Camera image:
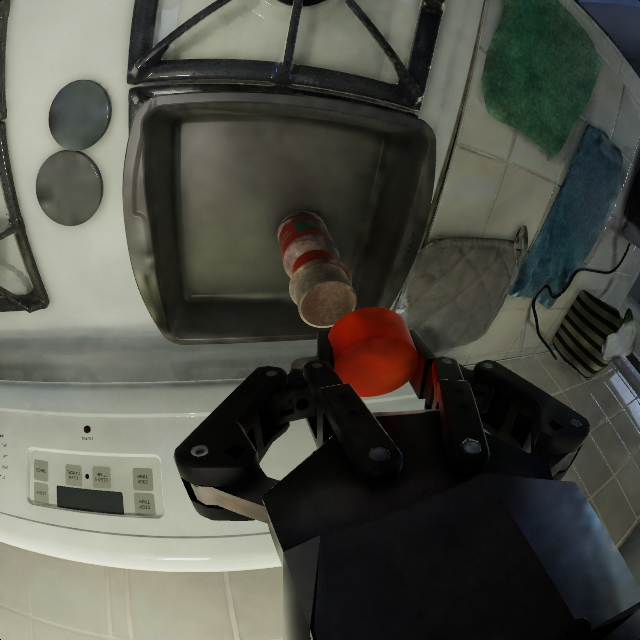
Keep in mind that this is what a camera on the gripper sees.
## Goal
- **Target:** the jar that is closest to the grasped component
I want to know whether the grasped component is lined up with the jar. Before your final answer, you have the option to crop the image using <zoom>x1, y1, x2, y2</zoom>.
<zoom>240, 210, 460, 430</zoom>
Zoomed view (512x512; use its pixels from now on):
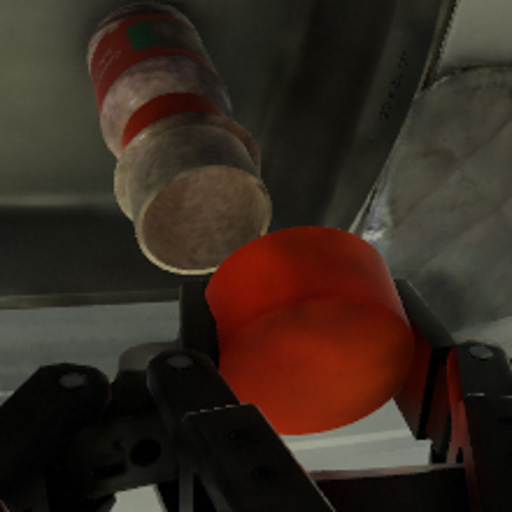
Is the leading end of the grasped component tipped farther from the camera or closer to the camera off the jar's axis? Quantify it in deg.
Farther, 4 degrees
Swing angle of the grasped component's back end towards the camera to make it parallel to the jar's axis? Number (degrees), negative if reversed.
-4
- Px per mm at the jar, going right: 3.6
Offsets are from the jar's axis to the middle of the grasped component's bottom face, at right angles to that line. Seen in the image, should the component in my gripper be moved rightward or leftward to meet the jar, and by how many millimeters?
Leftward, 13.8 mm
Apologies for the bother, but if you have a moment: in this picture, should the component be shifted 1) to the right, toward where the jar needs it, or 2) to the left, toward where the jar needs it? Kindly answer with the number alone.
2
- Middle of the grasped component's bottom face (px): [297, 300]
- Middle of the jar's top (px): [205, 223]
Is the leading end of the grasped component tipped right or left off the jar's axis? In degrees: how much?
Right, 8 degrees
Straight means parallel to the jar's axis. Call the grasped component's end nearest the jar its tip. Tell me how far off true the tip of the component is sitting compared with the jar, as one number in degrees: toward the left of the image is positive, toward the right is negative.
-8°
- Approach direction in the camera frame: [-0.21, -0.65, 0.73]
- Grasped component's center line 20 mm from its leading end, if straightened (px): [328, 366]
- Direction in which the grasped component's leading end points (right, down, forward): [-0.05, -0.65, 0.76]
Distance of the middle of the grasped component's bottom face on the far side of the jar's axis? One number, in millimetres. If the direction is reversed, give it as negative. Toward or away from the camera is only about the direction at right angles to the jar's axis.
-6.2
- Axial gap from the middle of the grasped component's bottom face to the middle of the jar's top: 43.9 mm
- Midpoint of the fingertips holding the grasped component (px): [292, 316]
